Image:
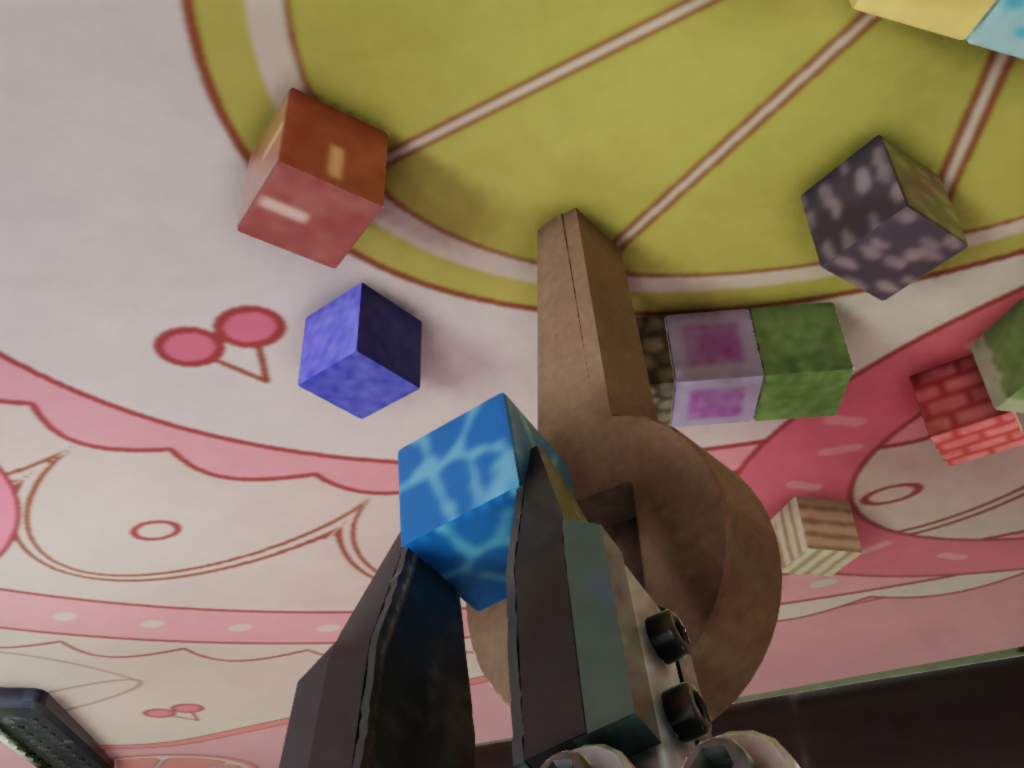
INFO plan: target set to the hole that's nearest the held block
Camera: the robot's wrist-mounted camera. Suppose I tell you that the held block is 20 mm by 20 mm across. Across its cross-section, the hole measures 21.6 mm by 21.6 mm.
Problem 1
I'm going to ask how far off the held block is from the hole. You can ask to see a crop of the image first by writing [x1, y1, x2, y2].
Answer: [300, 340, 700, 740]
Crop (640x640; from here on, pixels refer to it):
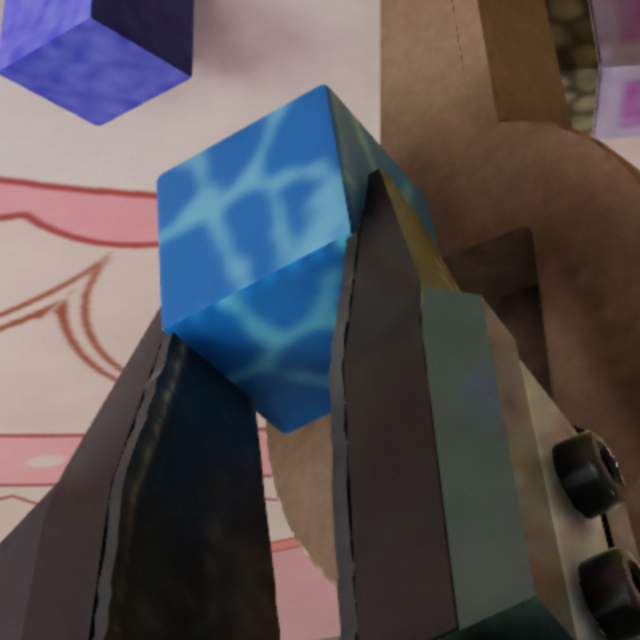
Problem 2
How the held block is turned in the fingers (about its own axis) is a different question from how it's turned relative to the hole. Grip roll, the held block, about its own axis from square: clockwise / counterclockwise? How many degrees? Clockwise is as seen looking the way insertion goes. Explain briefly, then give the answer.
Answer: Across its leading end, its midline runs from (274, 357) to (447, 270)
Square in the fingers, that would run from (275, 359) to (446, 269)
So it's rolled about 1° clockwise
Final answer: Clockwise, 1°
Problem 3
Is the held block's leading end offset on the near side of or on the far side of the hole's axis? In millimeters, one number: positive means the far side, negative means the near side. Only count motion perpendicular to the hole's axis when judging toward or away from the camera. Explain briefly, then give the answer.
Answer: Leading end at (359, 314), hole at (453, 352)
Gap along the axis ≈ 11.3 mm
Pushed straight in, it lands at (427, 349)
Its miss has a component of 24.6 px to the far side
Scale that way ≈ 7.48 px/mm
Offset = 24.6 / 7.48 = 3.3 mm
Final answer: 3.3
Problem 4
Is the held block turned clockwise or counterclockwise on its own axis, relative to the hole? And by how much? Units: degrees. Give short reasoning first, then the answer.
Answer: Across its leading end, its midline runs from (274, 357) to (447, 270)
Matched to the hole, that would run from (275, 338) to (449, 289)
So it's rolled about 13° counterclockwise
Final answer: Counterclockwise, 13°
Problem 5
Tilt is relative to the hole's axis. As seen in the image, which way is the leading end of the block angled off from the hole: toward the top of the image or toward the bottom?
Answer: bottom
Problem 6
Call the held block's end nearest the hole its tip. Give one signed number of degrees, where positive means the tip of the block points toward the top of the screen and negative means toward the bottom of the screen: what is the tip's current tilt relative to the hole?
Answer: -13
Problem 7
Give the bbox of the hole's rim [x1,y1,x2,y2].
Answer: [365, 223, 556, 481]
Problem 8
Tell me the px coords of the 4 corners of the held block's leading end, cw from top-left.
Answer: (266, 283), (429, 197), (466, 351), (284, 440)
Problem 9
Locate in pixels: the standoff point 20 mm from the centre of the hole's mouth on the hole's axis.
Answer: (327, 288)
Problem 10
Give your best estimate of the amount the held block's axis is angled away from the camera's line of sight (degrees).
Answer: 46°
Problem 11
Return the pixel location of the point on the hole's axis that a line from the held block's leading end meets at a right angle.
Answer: (385, 317)
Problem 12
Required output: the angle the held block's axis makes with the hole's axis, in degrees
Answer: 13°
